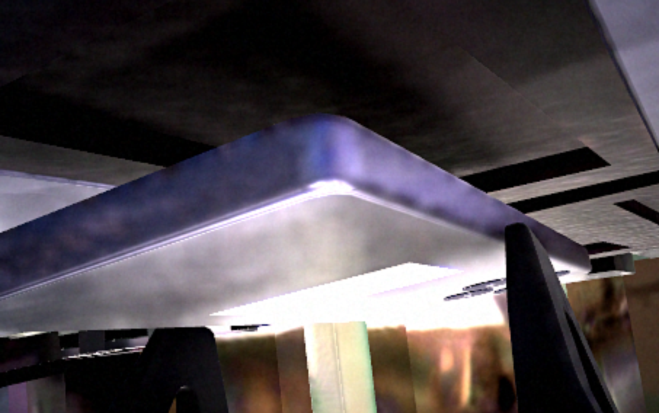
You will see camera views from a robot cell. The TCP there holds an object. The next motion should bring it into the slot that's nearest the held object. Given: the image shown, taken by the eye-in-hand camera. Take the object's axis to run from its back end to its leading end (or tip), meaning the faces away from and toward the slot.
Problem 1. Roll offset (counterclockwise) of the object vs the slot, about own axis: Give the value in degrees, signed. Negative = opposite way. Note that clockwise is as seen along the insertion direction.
-4
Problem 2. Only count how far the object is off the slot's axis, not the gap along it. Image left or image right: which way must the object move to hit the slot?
Image right
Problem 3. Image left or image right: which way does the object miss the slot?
Image left
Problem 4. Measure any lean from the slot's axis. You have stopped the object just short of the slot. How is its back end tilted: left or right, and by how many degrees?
Right, 4°
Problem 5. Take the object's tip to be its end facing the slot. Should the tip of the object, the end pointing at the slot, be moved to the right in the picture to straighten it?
Yes
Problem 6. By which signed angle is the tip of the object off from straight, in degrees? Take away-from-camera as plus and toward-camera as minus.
+4°
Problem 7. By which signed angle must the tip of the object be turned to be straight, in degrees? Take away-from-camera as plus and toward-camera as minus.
-4°
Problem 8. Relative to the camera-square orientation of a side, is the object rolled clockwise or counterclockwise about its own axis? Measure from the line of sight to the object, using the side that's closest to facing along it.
counterclockwise
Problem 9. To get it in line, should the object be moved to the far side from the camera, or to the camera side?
To the far side from the camera, 4.7 mm.
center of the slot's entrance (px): (381, 150)
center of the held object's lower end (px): (365, 256)
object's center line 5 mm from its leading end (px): (369, 278)
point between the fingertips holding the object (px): (336, 283)
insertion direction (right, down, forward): [-0.12, -0.98, 0.14]
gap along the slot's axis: 25.2 mm
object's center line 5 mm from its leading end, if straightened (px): (367, 278)
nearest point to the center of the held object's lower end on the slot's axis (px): (395, 254)
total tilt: 5°
